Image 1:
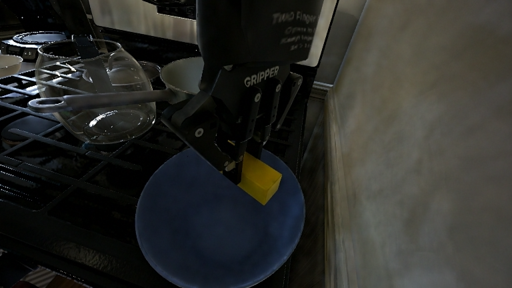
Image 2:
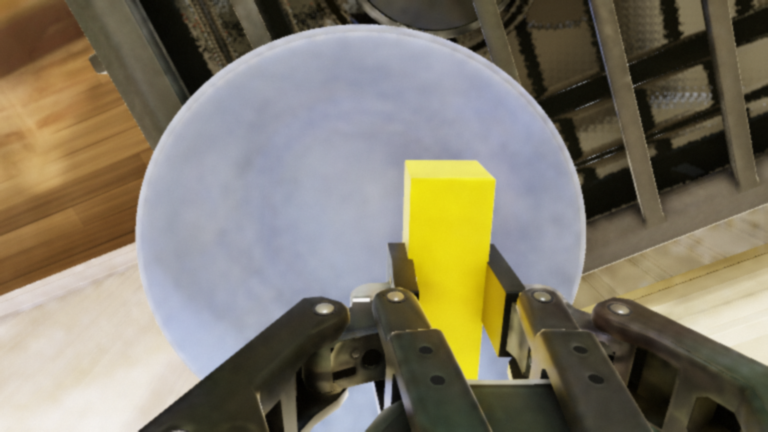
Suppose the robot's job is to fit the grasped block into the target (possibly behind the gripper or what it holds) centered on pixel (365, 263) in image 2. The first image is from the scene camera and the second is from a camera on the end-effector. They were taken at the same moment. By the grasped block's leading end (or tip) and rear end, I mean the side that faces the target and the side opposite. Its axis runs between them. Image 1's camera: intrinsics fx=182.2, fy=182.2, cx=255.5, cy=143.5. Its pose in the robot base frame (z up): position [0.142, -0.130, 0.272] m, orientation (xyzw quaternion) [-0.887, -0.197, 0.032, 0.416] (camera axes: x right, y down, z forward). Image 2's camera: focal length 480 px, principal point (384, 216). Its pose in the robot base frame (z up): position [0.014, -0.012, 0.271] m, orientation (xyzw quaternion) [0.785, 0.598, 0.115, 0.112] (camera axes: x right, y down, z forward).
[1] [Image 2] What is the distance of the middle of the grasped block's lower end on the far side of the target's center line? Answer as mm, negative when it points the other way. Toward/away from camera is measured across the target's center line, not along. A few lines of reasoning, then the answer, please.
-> Image 2: leading end at (435, 264), target at (365, 263)
Image 1: leading end at (242, 176), target at (226, 192)
Let g be the gap along the axis, d the offset away from image 2's camera, and s the offset to the right in image 2
s ≈ 26.2 mm
In image 2 it looks 0.9 mm out along the axis: 0.41 g + 0.9 d - 0.16 s = 0.9
In image 1 it looks 16.2 mm out along the axis: 0.56 g - 0.46 d + 0.69 s = 16.2
Solving: g = 0.9 mm, d = 5.2 mm
So: 5.2
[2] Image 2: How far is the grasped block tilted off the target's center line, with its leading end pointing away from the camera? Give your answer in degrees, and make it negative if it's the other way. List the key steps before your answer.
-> Leading end at (435, 264)
20 mm back along its center line: (443, 288)
If it were straight, that would be at (444, 287)
The difference has a component of 0.1 px away from the camera
At about 2.61 px/mm, that's 0.1 / 2.61 = 0.0 mm
Its rear end leans asin(0.0 / 20) = 0° that way
So: 0
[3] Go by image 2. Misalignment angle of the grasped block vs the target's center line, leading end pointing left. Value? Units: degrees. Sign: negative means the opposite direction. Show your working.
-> Leading end at (435, 264)
20 mm back along its center line: (443, 288)
If it were straight, that would be at (444, 287)
The difference has a component of 1.2 px left
At about 2.92 px/mm, that's 1.2 / 2.92 = 0.4 mm
Its rear end leans asin(0.4 / 20) = 1° that way, so its leading end points right
So: -1
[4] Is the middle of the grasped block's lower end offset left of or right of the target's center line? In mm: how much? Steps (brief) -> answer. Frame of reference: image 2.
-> Leading end at (435, 264), target at (365, 263)
Gap along the axis ≈ 0.8 mm
Pushed straight in, it lands at (435, 263)
Its miss has a component of 68.6 px right
Scale that way ≈ 2.62 px/mm
Offset = 68.6 / 2.62 = 26.2 mm
So: 26.2 mm right
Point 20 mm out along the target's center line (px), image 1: (226, 180)
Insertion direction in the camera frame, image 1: [-0.11, 0.75, 0.65]
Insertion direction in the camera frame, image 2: [-0.05, -0.31, 0.95]
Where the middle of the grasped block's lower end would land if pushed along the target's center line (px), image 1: (242, 177)
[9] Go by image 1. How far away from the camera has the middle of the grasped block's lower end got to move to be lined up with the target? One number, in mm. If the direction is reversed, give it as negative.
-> -20.3
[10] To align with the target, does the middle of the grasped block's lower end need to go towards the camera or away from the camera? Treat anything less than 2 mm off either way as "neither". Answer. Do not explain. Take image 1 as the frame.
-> Towards
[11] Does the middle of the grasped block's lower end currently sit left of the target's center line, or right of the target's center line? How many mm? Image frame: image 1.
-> 17.3 mm right
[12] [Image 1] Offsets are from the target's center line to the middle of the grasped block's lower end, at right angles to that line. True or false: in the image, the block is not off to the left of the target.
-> True
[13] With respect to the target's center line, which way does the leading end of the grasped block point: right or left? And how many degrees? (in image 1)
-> 1° right
